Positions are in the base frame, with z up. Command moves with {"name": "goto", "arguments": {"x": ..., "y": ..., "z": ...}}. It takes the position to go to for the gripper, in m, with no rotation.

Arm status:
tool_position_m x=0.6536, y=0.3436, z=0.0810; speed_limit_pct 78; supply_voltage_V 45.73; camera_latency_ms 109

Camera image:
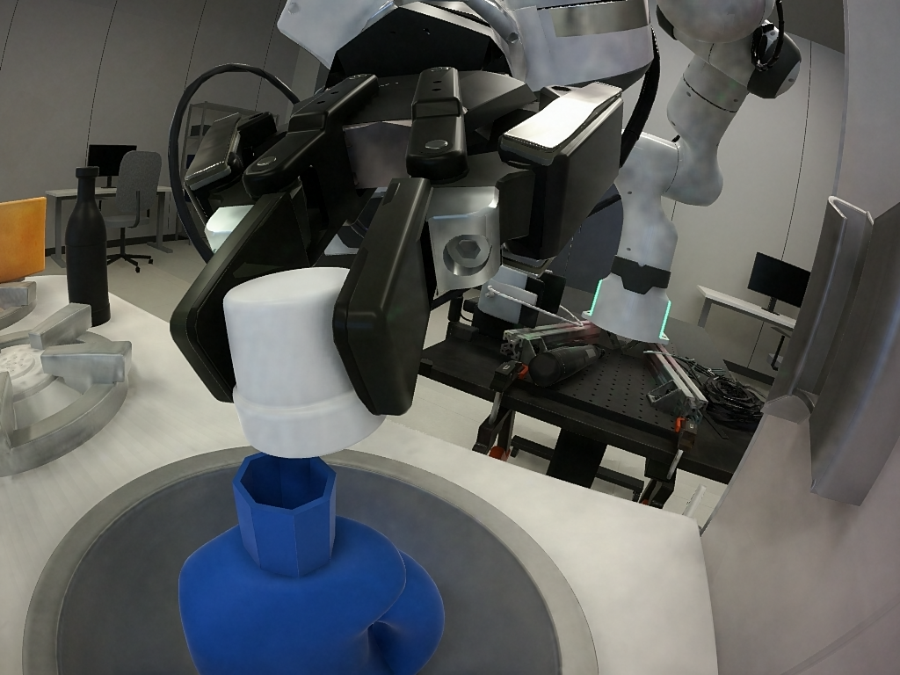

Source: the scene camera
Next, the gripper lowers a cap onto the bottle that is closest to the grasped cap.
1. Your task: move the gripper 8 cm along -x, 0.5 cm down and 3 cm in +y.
{"name": "goto", "arguments": {"x": 0.5736, "y": 0.3736, "z": 0.0760}}
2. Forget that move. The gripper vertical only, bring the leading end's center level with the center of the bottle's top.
{"name": "goto", "arguments": {"x": 0.6536, "y": 0.3436, "z": 0.0658}}
